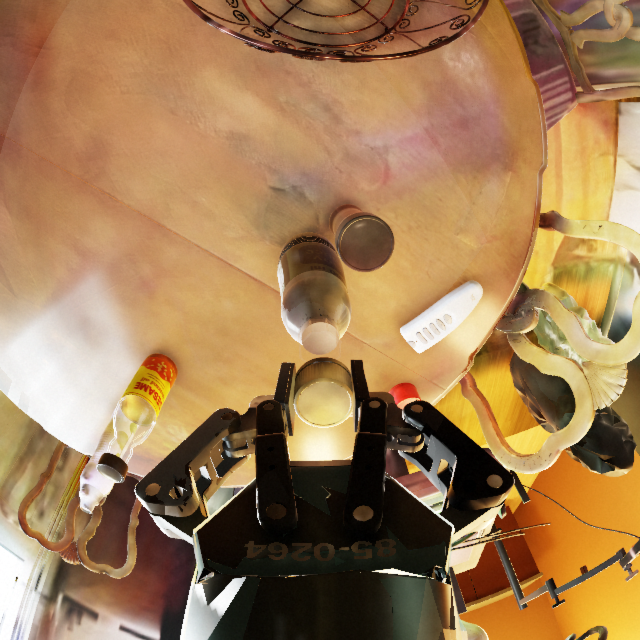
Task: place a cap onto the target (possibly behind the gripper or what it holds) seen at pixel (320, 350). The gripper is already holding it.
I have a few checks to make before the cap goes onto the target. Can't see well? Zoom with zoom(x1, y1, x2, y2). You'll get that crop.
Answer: zoom(270, 300, 400, 430)
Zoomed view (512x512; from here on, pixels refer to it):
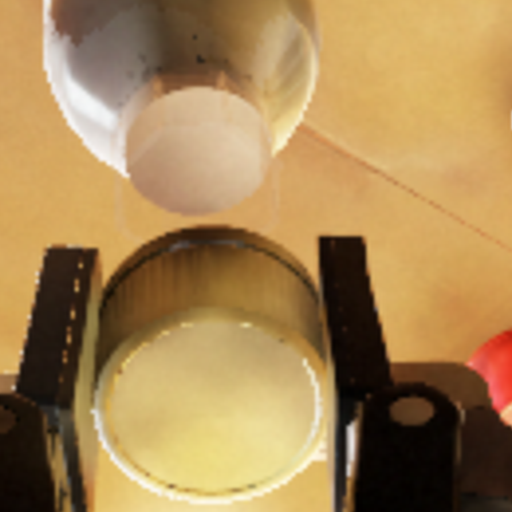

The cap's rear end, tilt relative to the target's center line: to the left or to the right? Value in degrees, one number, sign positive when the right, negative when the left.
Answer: -3

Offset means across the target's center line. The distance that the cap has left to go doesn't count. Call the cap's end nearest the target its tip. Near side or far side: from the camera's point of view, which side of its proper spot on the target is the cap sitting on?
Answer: Far side

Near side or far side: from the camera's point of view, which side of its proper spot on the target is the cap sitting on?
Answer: Far side

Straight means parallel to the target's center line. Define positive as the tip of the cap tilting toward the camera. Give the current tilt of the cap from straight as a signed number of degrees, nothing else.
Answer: -7

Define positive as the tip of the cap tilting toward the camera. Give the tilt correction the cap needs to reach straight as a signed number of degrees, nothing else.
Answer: 7

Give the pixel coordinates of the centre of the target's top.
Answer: [197, 198]

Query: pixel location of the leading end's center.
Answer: [210, 328]

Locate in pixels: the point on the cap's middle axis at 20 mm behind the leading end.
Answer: [213, 410]

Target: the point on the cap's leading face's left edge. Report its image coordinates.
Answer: [94, 339]

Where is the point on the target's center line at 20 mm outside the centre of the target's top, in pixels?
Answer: [207, 274]

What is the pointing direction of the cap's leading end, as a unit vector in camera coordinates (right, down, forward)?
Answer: [-0.01, -0.36, 0.93]

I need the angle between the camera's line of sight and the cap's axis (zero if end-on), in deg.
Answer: 32 degrees

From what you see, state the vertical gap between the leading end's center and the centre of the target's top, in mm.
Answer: 23.4 mm

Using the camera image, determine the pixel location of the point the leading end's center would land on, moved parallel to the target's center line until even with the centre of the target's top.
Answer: [198, 235]

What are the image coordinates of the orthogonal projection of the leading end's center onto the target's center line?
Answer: [209, 288]
